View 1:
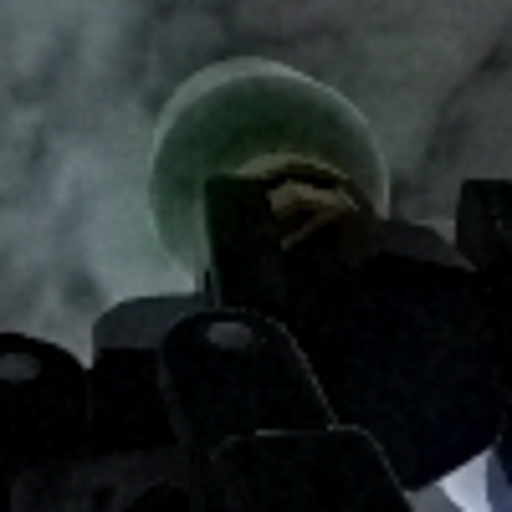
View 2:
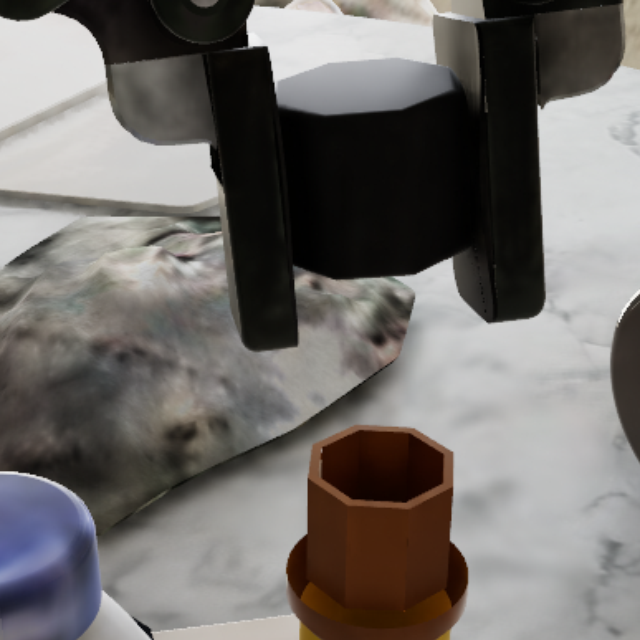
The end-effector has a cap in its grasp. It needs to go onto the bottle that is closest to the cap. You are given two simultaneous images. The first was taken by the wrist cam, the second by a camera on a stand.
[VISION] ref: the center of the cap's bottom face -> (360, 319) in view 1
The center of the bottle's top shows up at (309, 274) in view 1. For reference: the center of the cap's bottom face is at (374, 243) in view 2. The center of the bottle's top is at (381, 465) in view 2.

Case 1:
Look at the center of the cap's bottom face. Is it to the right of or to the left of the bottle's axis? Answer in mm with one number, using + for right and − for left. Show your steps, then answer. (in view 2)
Leading end at (374, 243), bottle at (381, 465)
Gap along the axis ≈ 36.2 mm
Pushed straight on, it lands at (366, 472)
Its miss has a component of 14.9 px left
Scale that way ≈ 7.06 px/mm
Offset = 14.9 / 7.06 = 2.1 mm
=> -2.1

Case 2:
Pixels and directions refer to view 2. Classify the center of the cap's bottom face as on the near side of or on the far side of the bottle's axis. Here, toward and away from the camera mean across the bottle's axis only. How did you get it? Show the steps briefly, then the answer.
Leading end at (374, 243), bottle at (381, 465)
Gap along the axis ≈ 36.2 mm
Pushed straight on, it lands at (366, 472)
Its miss has a component of 7.9 px to the near side
Scale that way ≈ 4.0 px/mm
Offset = 7.9 / 4.0 = 2.0 mm
=> near side

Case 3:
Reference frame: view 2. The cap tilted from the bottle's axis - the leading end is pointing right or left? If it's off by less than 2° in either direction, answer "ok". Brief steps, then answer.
Leading end at (374, 243)
20 mm back along its center line: (364, 96)
If it were straight, that would be at (378, 100)
The difference has a component of 15.1 px left
At about 8.03 px/mm, that's 15.1 / 8.03 = 1.9 mm
Its tail end leans asin(1.9 / 20) = 5° that way, so its leading end points right
=> right

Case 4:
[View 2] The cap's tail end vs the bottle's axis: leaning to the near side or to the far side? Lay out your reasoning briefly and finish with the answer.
If it were straight, the cap would be seen about 63° from end-on
It's seen about 68° from end-on
Its tail end leans 68 - 63 = 5° to the far side, so its leading end points to the near side
=> far side
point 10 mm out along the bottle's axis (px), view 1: (316, 288)
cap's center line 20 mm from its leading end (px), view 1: (398, 378)
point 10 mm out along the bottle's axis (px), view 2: (383, 405)
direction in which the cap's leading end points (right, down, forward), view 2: [0.10, 0.89, 0.44]
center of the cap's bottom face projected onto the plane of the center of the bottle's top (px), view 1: (327, 264)

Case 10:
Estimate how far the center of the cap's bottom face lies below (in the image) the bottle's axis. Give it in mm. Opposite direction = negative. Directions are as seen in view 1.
-1.5

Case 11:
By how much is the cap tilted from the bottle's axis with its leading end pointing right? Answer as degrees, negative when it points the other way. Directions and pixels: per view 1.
-4

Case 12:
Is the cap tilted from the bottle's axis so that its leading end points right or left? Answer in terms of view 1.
left
